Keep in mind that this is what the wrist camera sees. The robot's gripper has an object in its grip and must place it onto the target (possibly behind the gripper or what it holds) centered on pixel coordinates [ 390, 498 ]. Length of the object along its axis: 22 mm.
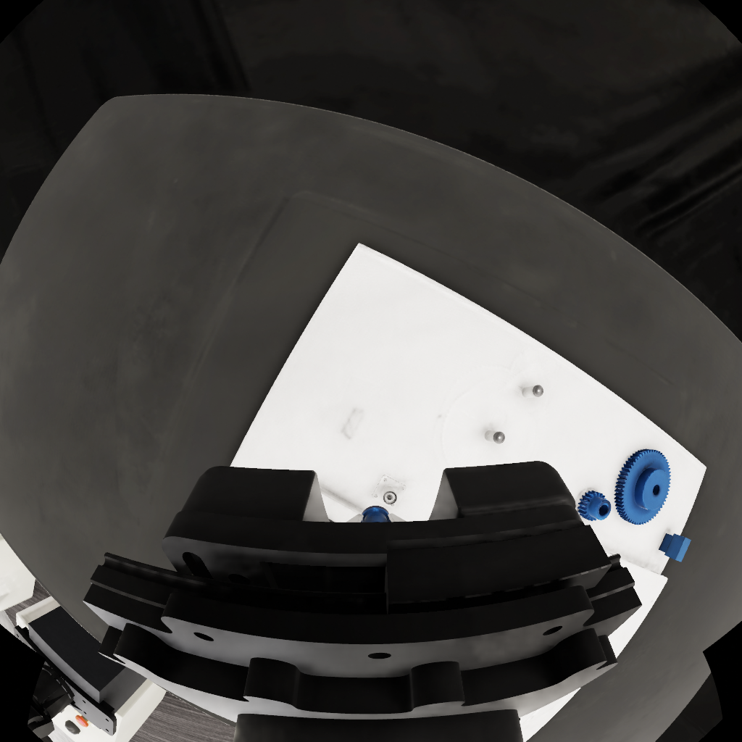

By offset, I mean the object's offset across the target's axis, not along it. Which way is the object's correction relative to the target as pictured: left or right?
Right
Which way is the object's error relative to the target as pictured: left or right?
Left
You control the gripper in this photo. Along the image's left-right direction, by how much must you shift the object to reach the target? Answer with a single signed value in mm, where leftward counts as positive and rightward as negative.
-8.9 mm
